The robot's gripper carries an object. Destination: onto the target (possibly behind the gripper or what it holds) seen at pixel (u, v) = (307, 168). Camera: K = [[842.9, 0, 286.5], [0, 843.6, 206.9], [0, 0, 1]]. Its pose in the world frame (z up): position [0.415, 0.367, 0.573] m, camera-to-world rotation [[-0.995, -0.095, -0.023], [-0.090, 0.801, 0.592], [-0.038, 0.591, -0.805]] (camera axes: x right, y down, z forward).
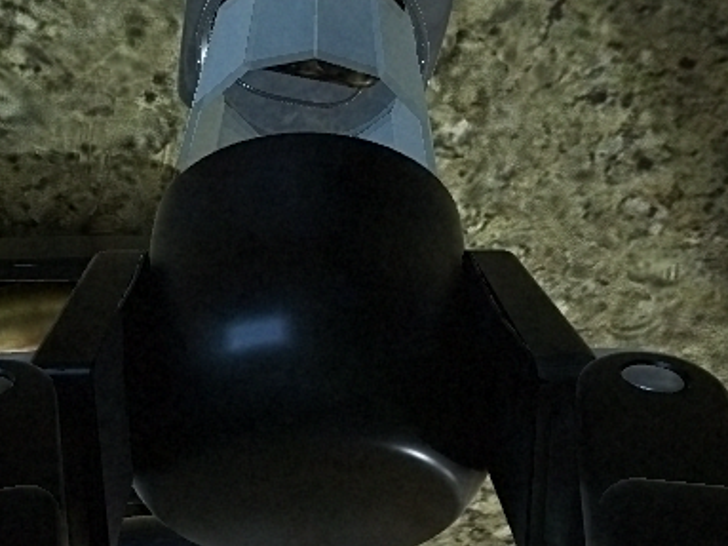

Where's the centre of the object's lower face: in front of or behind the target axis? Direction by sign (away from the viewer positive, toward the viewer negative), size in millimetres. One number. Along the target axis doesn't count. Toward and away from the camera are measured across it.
6.6

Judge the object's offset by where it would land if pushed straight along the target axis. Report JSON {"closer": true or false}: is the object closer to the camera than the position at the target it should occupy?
{"closer": false}

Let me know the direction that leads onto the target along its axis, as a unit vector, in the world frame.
[0.00, 0.00, -1.00]

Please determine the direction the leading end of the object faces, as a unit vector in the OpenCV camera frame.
[0.02, -0.75, 0.66]

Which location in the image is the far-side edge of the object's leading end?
(303, 328)

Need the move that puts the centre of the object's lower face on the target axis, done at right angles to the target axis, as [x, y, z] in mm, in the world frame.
[0.8, -6.6, 0.0]

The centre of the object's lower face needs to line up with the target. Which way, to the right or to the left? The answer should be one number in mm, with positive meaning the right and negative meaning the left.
-0.3

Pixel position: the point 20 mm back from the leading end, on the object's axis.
(305, 357)

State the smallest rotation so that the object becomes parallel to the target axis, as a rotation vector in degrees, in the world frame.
[12, 2, 0]

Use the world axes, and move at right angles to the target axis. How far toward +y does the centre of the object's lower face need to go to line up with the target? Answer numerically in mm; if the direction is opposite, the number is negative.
-6.6

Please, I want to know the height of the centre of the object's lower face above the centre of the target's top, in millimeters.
10.5 mm

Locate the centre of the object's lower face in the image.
(307, 243)

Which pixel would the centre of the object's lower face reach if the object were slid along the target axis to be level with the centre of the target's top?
(308, 202)

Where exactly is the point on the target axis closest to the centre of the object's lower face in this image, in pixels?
(306, 208)

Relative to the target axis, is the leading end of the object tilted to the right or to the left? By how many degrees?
Left, 0.9°

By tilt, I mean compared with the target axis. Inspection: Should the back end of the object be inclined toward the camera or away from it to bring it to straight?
The back end should be inclined 12.3° toward the camera.

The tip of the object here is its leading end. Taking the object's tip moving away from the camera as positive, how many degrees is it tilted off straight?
-12.3°
